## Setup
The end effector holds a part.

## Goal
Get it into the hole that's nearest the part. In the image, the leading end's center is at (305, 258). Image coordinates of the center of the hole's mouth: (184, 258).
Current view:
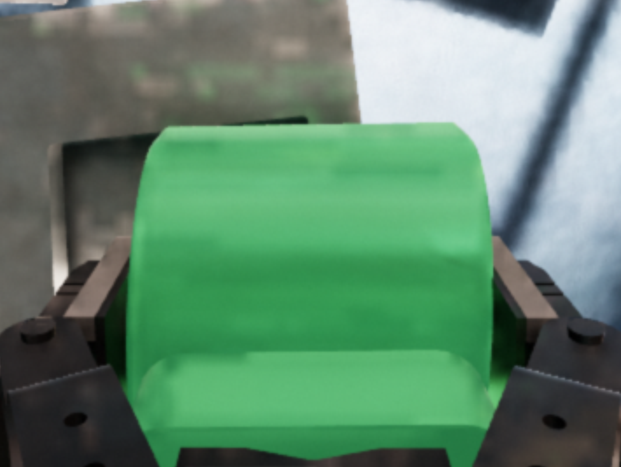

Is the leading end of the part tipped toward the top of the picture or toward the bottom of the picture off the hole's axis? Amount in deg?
9 deg up
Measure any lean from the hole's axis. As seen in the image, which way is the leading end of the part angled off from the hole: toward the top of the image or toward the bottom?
top
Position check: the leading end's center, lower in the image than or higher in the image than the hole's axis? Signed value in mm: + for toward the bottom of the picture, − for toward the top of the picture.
-3.7
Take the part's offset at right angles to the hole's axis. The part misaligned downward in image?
No
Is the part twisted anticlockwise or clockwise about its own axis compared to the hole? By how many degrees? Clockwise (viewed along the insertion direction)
5 deg clockwise
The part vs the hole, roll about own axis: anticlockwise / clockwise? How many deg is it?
5 deg clockwise
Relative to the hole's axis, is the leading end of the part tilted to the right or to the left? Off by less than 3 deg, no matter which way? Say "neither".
neither
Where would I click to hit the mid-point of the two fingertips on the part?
(306, 281)
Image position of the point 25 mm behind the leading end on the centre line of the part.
(307, 310)
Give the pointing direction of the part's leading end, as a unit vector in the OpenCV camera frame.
[0.01, -0.11, 0.99]
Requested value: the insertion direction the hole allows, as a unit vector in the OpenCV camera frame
[0.03, 0.04, 1.00]
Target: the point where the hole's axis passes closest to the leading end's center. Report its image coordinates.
(172, 273)
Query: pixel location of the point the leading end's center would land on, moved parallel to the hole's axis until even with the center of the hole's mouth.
(305, 244)
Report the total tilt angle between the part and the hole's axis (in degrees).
9
